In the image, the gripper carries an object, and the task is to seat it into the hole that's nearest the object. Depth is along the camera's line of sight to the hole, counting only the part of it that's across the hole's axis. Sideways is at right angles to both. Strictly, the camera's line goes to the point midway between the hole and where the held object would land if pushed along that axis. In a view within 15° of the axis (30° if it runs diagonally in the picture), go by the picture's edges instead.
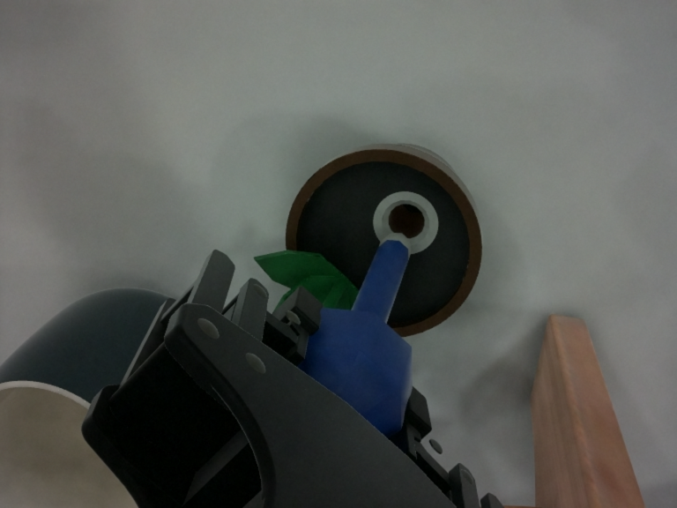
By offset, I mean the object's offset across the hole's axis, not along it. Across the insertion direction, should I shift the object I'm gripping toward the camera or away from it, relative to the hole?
I should shift it toward the camera.

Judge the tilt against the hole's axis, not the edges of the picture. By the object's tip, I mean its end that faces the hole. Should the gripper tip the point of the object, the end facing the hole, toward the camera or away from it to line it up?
Away from it

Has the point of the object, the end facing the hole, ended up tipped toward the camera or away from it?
Toward the camera
